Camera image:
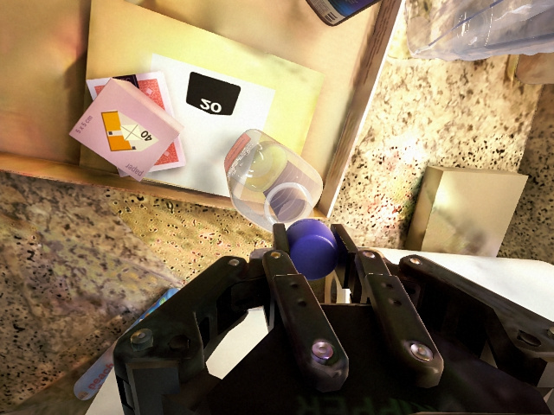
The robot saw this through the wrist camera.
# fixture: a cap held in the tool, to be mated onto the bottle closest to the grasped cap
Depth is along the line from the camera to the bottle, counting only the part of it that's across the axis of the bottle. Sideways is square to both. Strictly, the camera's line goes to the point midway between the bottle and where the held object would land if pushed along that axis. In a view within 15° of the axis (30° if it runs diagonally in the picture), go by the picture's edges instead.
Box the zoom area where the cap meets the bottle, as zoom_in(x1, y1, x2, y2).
zoom_in(240, 180, 340, 280)
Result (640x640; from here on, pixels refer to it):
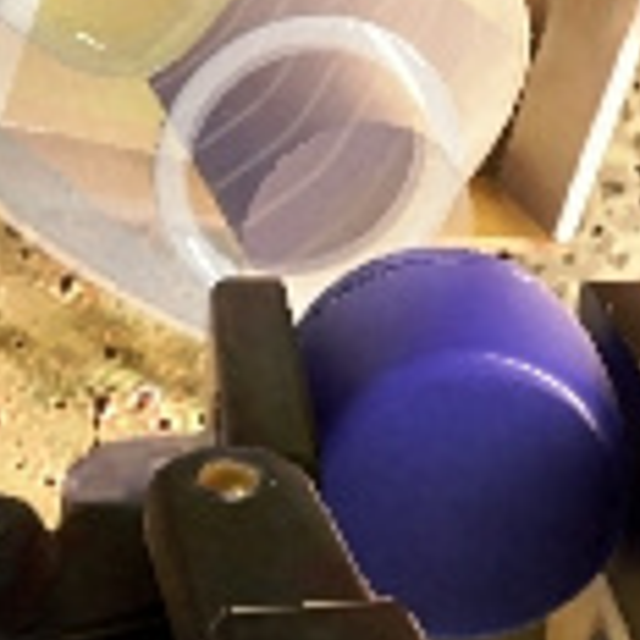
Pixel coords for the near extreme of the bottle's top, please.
[296, 146]
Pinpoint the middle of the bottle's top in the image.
[359, 236]
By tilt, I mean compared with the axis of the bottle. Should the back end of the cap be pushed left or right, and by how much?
Right, 9°
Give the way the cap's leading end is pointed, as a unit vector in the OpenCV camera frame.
[-0.04, -0.38, 0.93]
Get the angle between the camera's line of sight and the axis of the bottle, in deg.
28
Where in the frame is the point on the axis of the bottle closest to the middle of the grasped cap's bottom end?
[385, 272]
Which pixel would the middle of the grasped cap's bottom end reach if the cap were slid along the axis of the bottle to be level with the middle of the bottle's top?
[402, 342]
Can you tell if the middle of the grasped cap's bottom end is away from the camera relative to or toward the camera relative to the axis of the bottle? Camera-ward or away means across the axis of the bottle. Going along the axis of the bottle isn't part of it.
Away
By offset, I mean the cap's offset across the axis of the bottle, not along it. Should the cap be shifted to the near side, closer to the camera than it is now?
Yes
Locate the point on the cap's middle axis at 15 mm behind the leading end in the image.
[454, 466]
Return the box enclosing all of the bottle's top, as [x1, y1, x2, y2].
[243, 124, 473, 343]
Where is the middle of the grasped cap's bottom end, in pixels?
[429, 382]
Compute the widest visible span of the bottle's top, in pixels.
241
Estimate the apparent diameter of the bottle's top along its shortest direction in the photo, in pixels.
210
